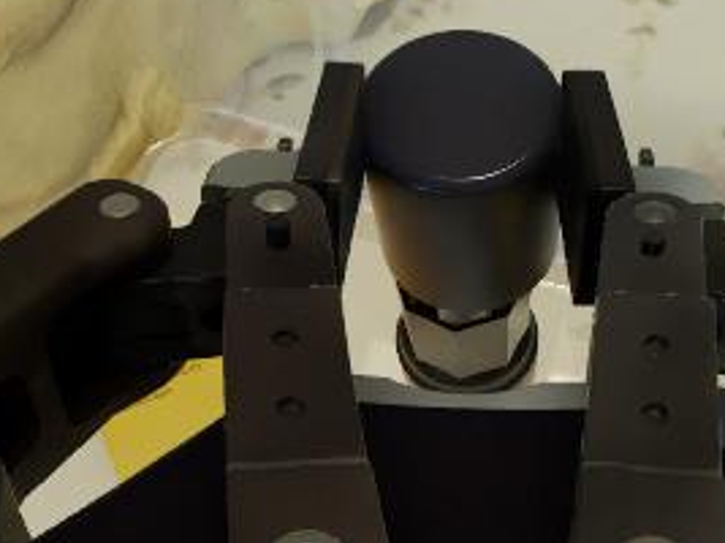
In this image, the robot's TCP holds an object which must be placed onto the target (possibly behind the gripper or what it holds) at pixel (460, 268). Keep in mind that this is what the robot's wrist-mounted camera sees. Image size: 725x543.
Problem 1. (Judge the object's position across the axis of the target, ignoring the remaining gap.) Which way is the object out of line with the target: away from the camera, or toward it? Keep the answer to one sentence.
It is out of line away from the camera.

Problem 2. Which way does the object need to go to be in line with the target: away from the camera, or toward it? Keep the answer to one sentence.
It needs to go toward the camera.

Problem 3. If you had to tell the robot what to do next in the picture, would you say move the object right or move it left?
I'd say move it left.

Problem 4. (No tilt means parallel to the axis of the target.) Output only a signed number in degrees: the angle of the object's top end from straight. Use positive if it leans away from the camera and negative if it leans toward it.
4

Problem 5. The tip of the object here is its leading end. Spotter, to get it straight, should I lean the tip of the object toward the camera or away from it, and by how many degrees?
Away from the camera, 4°

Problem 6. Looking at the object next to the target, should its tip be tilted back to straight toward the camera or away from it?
Its tip should be tilted back away from the camera.
